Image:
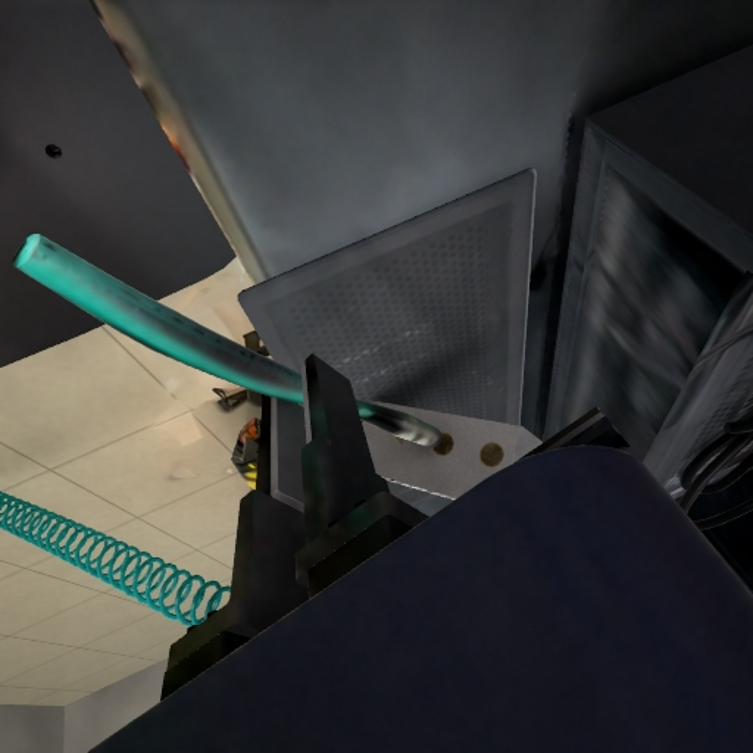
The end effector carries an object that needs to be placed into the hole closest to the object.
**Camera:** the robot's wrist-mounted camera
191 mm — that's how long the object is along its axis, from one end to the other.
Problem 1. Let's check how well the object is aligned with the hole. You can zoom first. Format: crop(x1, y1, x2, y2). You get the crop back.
crop(360, 380, 510, 530)
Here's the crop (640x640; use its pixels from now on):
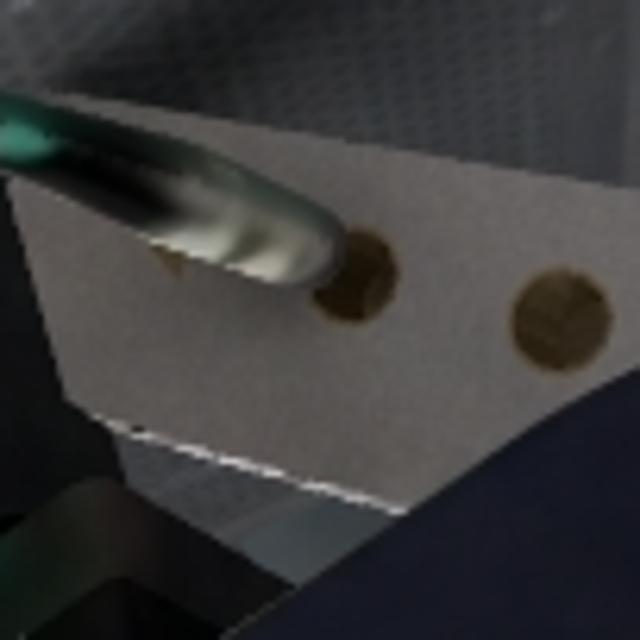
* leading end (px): (307, 247)
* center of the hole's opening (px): (352, 275)
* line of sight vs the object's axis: 31 degrees
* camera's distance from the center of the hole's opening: 27.9 cm
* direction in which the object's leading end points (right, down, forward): [0.57, 0.30, 0.77]
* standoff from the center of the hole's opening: 19 mm
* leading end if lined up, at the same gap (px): (281, 239)
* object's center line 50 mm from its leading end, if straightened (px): (76, 128)
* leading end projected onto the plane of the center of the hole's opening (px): (377, 283)
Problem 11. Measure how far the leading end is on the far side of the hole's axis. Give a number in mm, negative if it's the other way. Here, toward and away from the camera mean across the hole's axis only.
-4
